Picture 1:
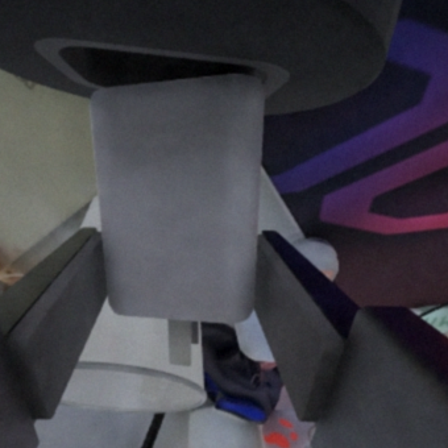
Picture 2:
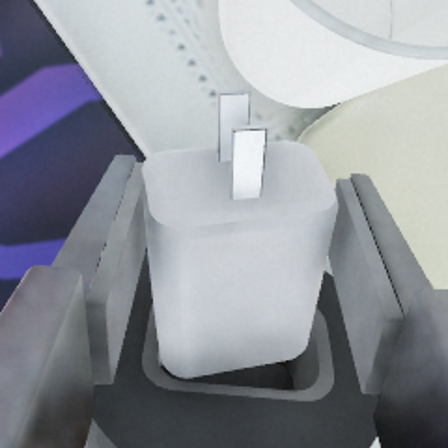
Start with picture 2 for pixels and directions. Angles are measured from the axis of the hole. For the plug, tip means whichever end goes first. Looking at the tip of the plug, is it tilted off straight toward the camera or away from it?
Away
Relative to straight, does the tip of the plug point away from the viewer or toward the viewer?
away
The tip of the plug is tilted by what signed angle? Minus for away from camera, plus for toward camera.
-5.5°
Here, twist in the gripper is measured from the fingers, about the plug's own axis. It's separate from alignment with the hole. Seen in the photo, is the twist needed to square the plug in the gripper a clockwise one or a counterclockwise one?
It's a clockwise twist.
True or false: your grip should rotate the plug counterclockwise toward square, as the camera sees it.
False
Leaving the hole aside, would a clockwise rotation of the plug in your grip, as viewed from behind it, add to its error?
No
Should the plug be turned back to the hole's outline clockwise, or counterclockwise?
clockwise
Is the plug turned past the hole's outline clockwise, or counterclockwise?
counterclockwise
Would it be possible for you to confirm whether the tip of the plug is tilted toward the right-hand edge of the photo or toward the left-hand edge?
It is tilted toward the right-hand edge.
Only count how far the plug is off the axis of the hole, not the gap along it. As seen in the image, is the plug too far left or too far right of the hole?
Too far left
